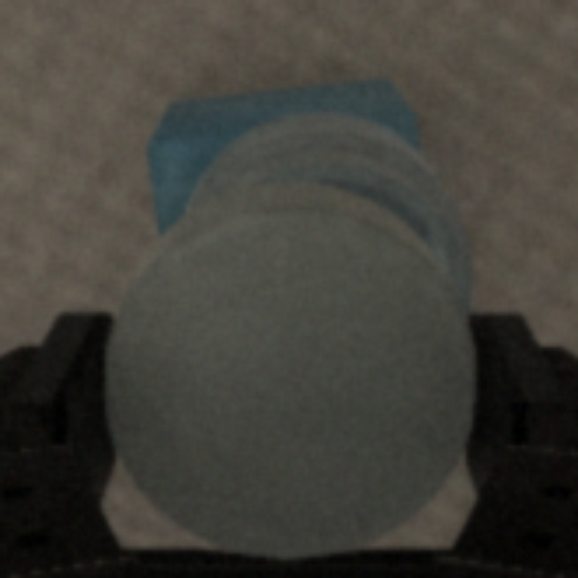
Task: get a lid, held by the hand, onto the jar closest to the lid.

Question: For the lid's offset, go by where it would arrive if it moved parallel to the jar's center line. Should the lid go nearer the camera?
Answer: Yes

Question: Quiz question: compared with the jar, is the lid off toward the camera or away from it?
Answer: Away from it
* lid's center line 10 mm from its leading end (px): [290, 372]
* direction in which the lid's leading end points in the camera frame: [-0.02, -0.28, 0.96]
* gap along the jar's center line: 12.3 mm
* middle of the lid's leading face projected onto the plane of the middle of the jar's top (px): [289, 323]
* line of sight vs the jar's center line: 17.1°
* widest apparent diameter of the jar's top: 290 px
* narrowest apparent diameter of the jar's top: 273 px

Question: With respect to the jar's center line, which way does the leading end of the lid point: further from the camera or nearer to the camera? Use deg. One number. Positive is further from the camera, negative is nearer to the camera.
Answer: 0.0

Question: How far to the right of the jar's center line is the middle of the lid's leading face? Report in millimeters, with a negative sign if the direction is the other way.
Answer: -5.9

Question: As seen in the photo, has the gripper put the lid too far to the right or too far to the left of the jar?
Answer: It has put it too far to the left.
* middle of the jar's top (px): [326, 309]
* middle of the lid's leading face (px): [290, 348]
